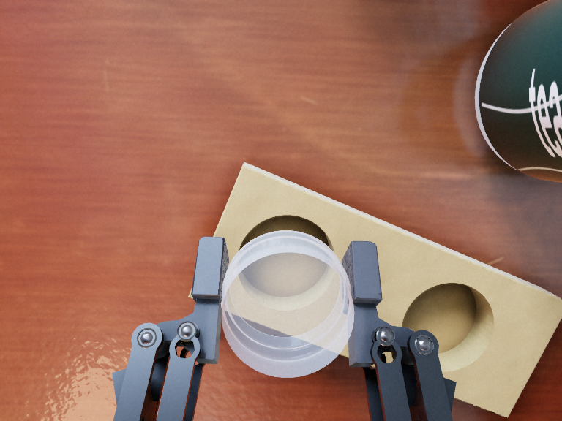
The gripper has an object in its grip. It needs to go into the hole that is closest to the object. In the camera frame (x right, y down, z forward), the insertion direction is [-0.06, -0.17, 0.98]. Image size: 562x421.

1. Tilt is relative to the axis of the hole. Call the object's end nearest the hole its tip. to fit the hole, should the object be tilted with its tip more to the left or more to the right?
left
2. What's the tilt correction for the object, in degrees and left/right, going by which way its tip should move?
2° left
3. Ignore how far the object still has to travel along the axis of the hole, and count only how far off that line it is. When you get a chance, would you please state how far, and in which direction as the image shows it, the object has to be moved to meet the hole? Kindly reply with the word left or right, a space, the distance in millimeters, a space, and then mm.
right 2.1 mm
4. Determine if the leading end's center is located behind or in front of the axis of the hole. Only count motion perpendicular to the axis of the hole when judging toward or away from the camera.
In front
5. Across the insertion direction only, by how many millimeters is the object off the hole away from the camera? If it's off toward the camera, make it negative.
-3.5 mm
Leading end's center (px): (284, 284)
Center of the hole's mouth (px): (286, 263)
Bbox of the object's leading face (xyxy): [228, 230, 340, 337]
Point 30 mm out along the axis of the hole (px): (292, 290)
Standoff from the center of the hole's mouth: 33.2 mm
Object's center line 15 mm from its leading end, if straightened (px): (288, 302)
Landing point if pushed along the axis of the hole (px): (279, 256)
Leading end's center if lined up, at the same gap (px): (293, 293)
